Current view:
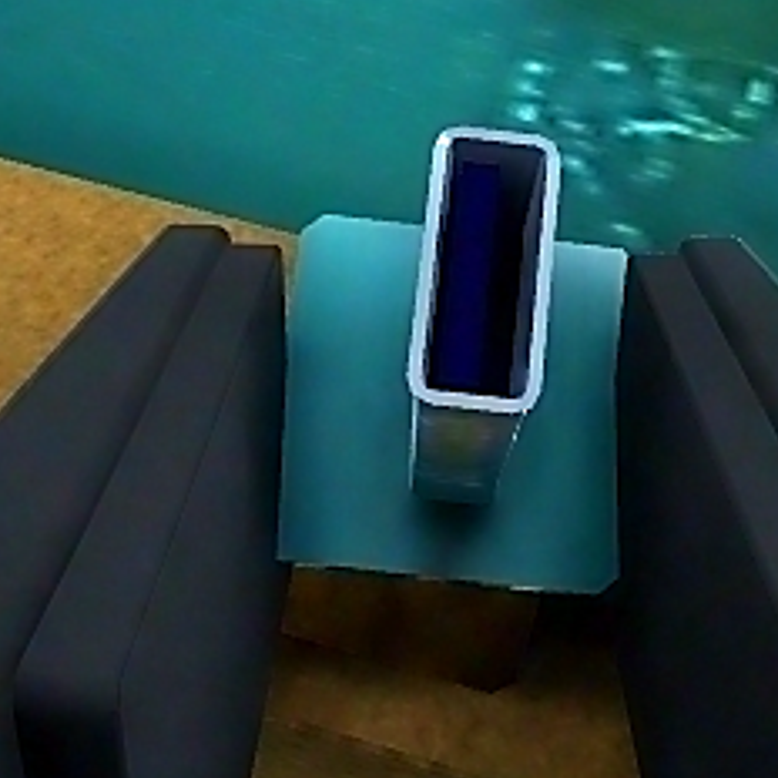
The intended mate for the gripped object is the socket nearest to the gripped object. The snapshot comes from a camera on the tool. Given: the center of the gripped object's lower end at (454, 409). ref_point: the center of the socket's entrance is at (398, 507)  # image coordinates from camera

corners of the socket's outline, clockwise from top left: (303, 346), (588, 423), (511, 700), (180, 602)
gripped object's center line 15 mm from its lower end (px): (468, 324)
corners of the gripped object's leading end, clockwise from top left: (307, 228), (634, 266), (612, 602), (257, 564)
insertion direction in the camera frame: [-0.07, 0.58, 0.81]
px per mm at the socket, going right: 13.9
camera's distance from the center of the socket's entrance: 8.6 cm
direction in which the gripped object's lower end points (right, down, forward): [-0.06, 0.26, 0.96]
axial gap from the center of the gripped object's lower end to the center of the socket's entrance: 12.3 mm
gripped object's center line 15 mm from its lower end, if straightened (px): (473, 239)
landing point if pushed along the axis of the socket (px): (443, 512)
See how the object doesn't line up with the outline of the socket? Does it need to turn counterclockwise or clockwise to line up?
clockwise
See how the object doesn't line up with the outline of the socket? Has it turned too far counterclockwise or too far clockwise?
counterclockwise
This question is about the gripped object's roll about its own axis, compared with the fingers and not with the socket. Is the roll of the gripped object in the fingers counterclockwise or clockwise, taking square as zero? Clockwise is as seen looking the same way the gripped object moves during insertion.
clockwise
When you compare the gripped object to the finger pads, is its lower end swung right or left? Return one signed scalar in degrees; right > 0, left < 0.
-1
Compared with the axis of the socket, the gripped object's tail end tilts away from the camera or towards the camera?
towards
